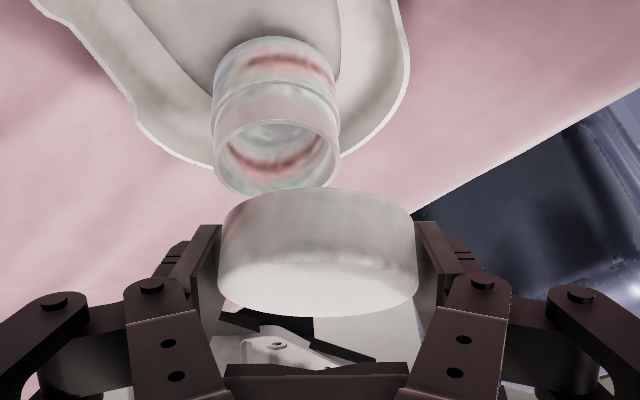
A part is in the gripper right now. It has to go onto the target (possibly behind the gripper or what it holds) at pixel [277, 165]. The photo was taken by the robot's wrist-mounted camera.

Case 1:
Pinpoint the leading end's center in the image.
(318, 230)
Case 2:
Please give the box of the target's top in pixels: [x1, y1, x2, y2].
[213, 120, 340, 203]
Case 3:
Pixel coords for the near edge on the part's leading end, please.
(318, 186)
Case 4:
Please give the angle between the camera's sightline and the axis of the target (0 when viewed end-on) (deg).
50 degrees
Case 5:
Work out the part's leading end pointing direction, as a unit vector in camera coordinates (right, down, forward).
[0.00, -0.89, 0.45]
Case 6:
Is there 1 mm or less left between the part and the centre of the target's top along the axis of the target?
no
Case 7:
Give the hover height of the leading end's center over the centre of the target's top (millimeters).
37 mm
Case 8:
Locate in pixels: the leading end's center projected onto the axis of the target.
(280, 255)
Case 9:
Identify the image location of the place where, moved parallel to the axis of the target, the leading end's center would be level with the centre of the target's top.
(310, 139)
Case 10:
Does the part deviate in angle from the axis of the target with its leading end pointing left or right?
right
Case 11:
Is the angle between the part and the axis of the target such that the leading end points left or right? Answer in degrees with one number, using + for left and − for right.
-4
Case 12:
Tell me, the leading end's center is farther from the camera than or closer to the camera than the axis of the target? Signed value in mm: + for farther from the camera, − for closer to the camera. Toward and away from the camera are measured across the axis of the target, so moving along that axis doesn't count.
-13
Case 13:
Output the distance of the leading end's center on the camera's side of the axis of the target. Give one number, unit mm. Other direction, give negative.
13
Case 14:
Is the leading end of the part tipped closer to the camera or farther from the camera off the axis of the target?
closer
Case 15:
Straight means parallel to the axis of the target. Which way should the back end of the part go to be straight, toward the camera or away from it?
Toward the camera, by 10°.
